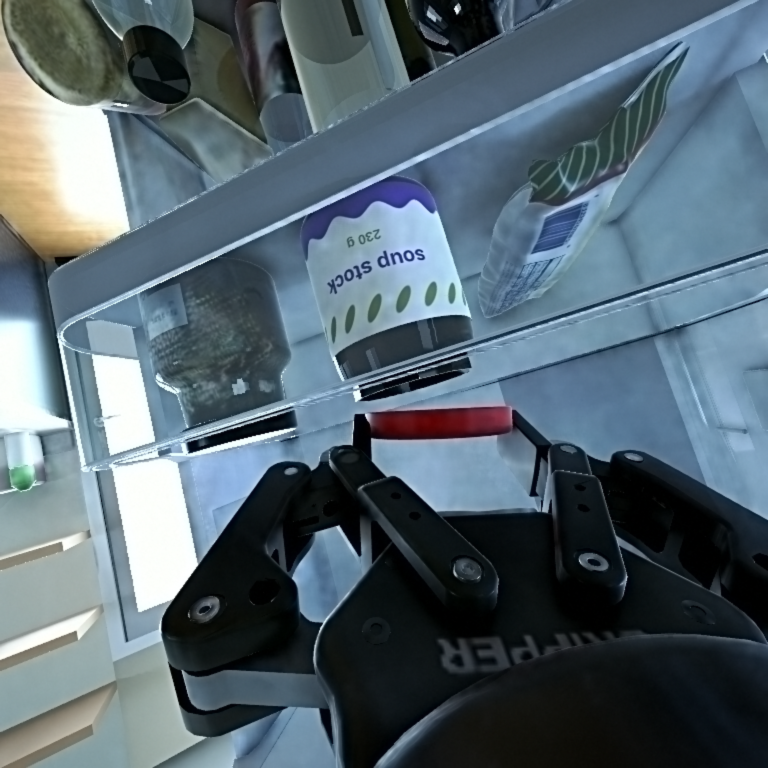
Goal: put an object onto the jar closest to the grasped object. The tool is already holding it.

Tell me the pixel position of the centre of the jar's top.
[414, 386]
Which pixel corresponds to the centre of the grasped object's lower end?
[436, 409]
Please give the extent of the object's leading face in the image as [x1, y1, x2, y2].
[365, 405, 511, 412]
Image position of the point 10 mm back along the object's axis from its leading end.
[437, 431]
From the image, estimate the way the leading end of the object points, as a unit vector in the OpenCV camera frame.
[-0.05, -1.00, 0.08]
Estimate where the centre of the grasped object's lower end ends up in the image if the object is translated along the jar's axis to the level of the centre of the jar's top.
[428, 381]
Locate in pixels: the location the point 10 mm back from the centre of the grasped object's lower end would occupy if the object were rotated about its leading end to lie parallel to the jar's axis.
[442, 431]
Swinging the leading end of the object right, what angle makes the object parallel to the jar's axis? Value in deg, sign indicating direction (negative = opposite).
-12
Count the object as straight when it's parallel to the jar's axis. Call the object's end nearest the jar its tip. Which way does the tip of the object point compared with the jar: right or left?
Right
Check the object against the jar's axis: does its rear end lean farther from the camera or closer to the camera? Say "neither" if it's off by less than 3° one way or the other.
neither
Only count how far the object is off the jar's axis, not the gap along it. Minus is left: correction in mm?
-6.9 mm
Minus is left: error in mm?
6.9 mm
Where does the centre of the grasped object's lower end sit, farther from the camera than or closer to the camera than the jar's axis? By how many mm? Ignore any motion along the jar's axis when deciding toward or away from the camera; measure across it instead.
Hard to tell from this view: somewhere between 26.0 mm closer and 1.0 mm closer. I'd look again from closer, or from another side.
